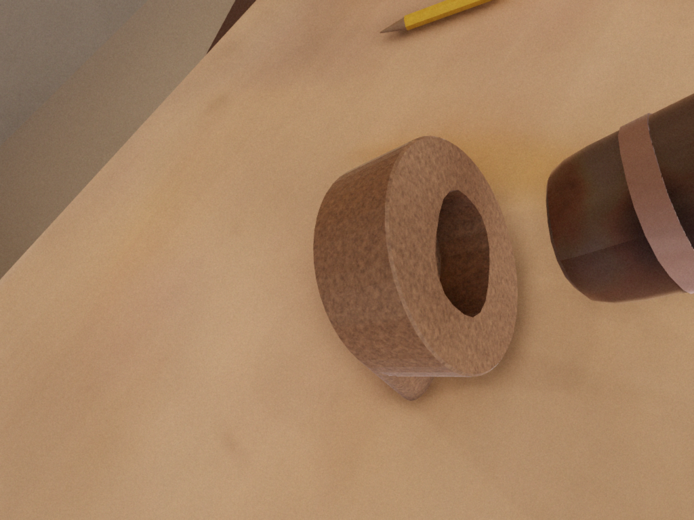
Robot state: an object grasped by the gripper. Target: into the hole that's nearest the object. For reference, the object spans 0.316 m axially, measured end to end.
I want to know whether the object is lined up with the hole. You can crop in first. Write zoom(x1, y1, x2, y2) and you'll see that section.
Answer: zoom(274, 60, 694, 480)
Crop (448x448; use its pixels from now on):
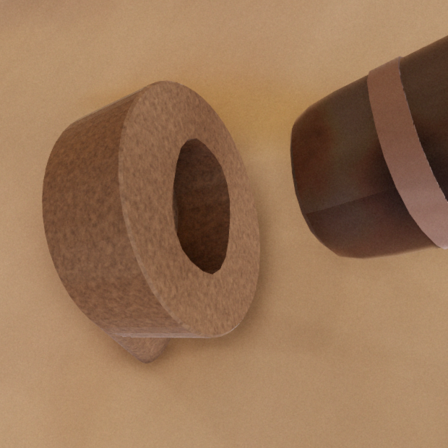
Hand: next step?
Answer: Tilt the object's tail end 8° toward the bottom of the picture and 5° to the far side, pivoting on its leading end. Shift the object 2 mm toward the top of the picture and 4 mm to the far side. Then push it straight in.
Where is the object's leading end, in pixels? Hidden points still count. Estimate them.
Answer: (317, 186)
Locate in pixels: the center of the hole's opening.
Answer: (203, 203)
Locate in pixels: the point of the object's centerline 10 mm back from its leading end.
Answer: (375, 165)
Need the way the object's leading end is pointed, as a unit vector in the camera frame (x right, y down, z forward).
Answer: [-0.60, 0.31, 0.74]
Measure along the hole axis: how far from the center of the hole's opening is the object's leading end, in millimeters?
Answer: 26 mm
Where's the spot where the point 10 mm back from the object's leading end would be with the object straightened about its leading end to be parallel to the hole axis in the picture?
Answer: (379, 172)
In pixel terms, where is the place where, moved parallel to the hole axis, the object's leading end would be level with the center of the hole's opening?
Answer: (196, 212)
